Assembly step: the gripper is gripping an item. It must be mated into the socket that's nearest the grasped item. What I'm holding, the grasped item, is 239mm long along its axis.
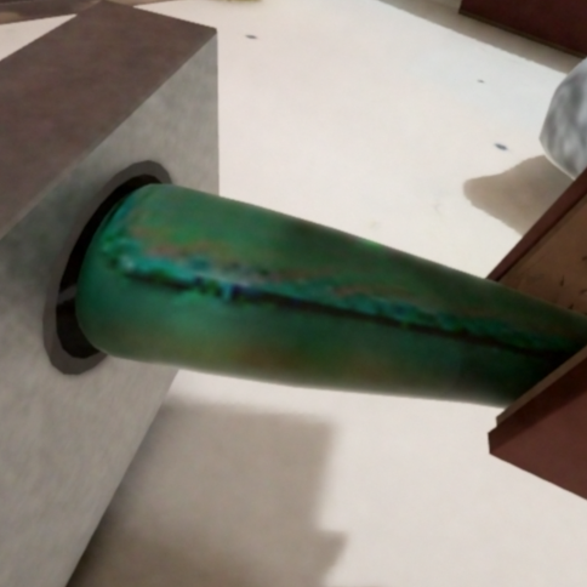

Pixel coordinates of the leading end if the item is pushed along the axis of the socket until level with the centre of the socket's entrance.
(115, 258)
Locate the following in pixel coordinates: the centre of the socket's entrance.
(121, 261)
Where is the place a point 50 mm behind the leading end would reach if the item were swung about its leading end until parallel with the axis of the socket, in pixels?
(396, 336)
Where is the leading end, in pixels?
(117, 259)
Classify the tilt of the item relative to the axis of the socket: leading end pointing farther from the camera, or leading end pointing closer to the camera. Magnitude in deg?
closer, 2°
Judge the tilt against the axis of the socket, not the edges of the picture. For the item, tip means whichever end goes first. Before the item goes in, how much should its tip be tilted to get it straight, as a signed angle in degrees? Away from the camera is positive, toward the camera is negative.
+2°
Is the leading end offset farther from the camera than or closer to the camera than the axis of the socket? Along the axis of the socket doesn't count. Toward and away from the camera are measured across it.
closer
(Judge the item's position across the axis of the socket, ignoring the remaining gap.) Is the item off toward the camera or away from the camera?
toward the camera
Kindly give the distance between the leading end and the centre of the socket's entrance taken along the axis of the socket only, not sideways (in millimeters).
0 mm
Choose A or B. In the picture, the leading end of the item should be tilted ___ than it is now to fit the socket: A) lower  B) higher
B
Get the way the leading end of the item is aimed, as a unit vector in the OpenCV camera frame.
[-0.98, -0.22, 0.00]
